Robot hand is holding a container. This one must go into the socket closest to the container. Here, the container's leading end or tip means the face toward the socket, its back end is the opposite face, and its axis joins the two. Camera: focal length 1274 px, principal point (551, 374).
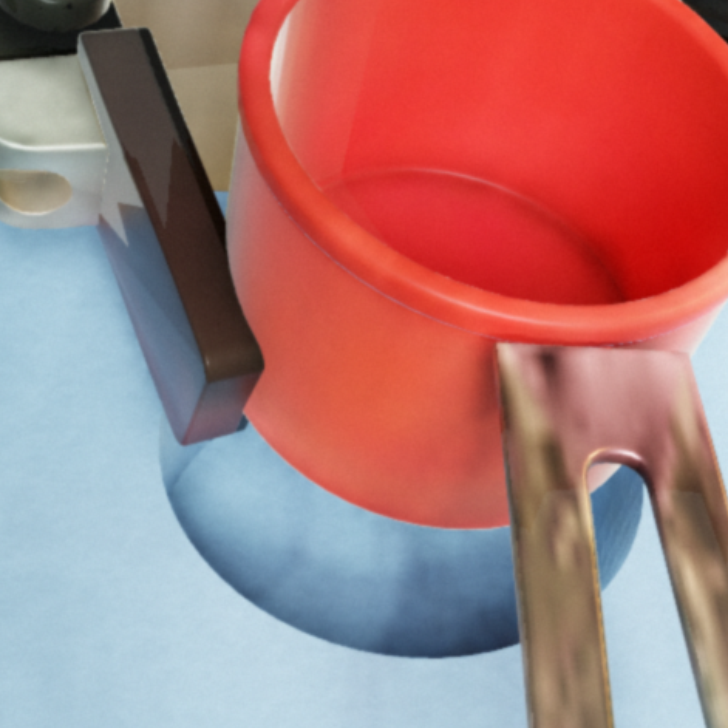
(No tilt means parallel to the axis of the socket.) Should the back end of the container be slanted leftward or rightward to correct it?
It should be slanted leftward.
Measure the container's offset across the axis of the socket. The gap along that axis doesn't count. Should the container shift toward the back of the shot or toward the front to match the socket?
Toward the front
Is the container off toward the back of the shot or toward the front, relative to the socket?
Toward the back
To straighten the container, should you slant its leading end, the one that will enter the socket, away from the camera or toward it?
toward
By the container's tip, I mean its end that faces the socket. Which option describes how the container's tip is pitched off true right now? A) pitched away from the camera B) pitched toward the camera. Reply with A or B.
A
